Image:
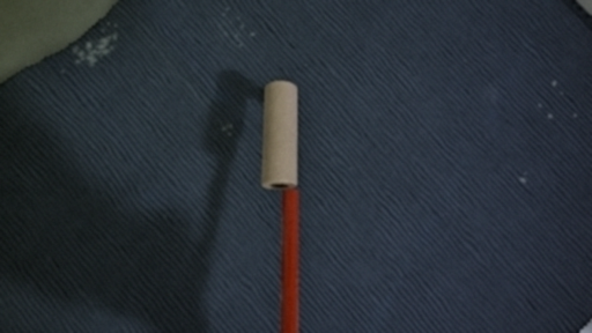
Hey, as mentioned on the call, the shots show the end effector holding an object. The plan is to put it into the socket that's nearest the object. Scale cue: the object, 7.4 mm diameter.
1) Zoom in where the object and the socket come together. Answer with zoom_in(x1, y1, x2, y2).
zoom_in(230, 160, 350, 280)
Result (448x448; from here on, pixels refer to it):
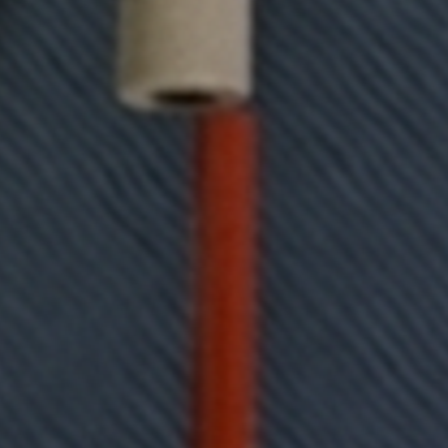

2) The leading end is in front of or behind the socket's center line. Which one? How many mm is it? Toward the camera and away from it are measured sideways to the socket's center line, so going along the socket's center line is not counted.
Unclear from this view: probably between 9 mm in front and 2 mm behind. I'd look again from closer, or from another side.
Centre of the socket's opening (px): [183, 97]
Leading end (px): [224, 117]
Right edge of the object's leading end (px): [254, 117]
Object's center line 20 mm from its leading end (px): [223, 280]
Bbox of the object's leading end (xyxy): [194, 110, 254, 122]
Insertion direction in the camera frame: [0.01, -0.96, 0.28]
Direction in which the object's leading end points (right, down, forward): [0.00, -0.96, 0.27]
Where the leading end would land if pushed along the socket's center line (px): [224, 96]
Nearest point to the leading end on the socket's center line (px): [182, 117]
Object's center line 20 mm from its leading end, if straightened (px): [222, 280]
